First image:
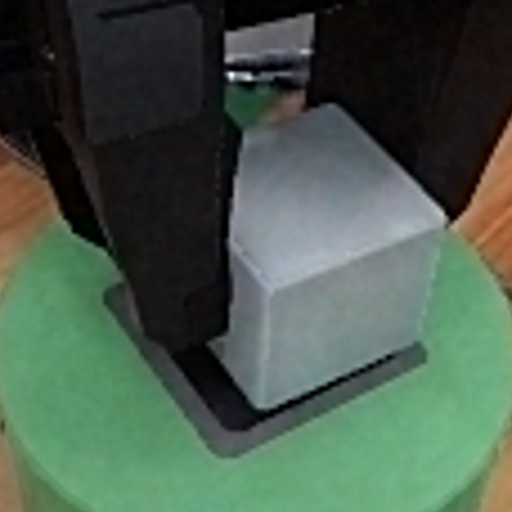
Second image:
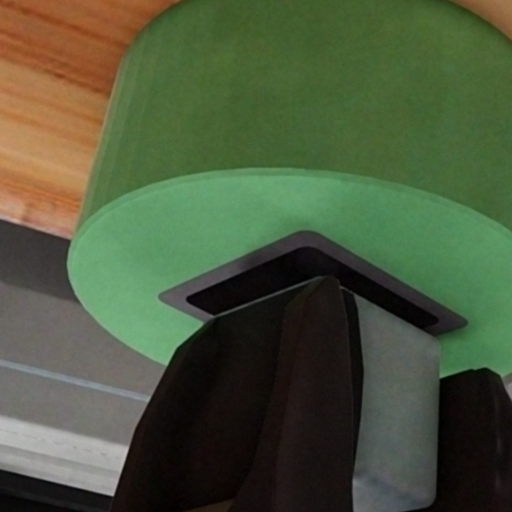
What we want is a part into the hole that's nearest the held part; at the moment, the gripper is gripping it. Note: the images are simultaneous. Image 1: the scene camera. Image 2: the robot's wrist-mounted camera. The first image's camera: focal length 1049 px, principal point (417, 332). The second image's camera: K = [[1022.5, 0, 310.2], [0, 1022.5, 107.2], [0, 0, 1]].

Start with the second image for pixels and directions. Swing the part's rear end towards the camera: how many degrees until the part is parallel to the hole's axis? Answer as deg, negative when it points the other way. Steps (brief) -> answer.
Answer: If it were straight, the part would be seen about 65° from end-on
It's seen about 66° from end-on
Its rear end leans 66 - 65 = 1° farther from the camera, so its leading end points closer to the camera
=> +1
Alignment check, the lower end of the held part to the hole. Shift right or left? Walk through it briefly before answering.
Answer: Leading end at (321, 327), hole at (311, 310)
Gap along the axis ≈ 1.0 mm
Pushed straight in, it lands at (321, 320)
Its miss has a component of 11.7 px right
Scale that way ≈ 7.08 px/mm
Offset = 11.7 / 7.08 = 1.7 mm
=> left
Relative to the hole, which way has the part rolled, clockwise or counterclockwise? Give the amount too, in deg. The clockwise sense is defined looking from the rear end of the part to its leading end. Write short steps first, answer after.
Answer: Across its leading end, its midline runs from (256, 294) to (379, 357)
Matched to the hole, that would run from (256, 294) to (380, 356)
So it's rolled about 1° clockwise
=> clockwise, 1 degree
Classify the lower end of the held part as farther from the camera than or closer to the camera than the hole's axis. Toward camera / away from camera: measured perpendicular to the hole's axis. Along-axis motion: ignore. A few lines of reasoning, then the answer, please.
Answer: The second image: leading end at (321, 327), hole at (311, 310)
The first image: leading end at (291, 316), hole at (266, 324)
Let g be the gap along the axis, d the offset away from the second image's camera, and s the offset to the right in the second image
s ≈ 1.7 mm
In the second image it looks 2.2 mm out along the axis: 0.9 g + 0.44 d = 2.2
In the first image it looks 3.3 mm across the axis (right is positive): 0.97 d + 0.24 s = 3.3
Solving: g = 1.0 mm, d = 3.0 mm
=> farther
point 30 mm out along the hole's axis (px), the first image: (276, 145)
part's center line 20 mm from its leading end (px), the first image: (305, 203)
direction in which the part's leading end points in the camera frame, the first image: [-0.17, 0.65, 0.74]
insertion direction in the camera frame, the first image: [-0.15, 0.65, 0.74]
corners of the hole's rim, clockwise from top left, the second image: (179, 299), (309, 243), (444, 321), (312, 364)
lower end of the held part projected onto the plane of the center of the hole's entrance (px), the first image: (291, 321)
